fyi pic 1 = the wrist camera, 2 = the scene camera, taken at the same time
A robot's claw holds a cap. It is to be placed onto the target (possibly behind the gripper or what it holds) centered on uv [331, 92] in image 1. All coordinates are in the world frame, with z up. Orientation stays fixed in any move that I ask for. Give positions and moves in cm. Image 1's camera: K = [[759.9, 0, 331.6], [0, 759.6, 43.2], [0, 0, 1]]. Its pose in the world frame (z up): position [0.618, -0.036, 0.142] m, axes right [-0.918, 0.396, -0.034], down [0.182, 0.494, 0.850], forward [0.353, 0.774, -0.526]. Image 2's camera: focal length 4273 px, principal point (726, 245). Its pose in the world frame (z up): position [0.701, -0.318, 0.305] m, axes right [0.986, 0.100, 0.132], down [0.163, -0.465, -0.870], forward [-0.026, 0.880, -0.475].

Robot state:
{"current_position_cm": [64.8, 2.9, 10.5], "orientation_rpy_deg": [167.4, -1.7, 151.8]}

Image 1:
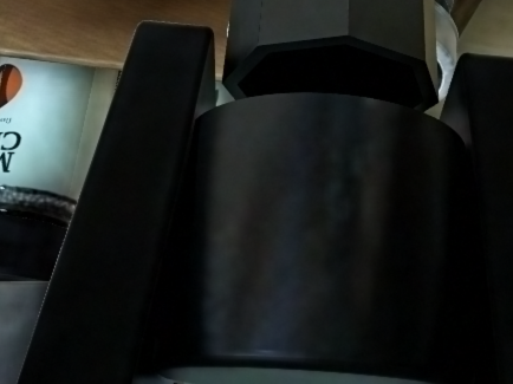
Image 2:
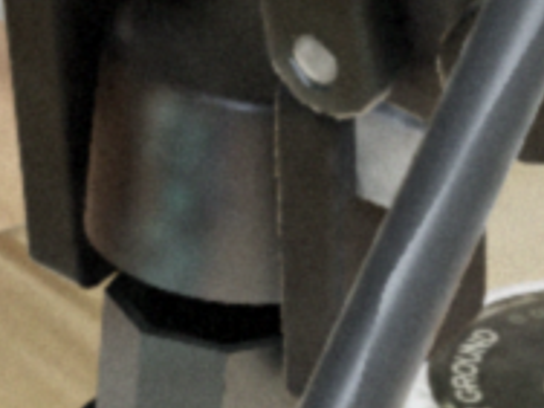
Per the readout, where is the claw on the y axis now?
2.9

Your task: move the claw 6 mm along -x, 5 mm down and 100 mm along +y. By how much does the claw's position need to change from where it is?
[-0.6, 10.0, -0.5]
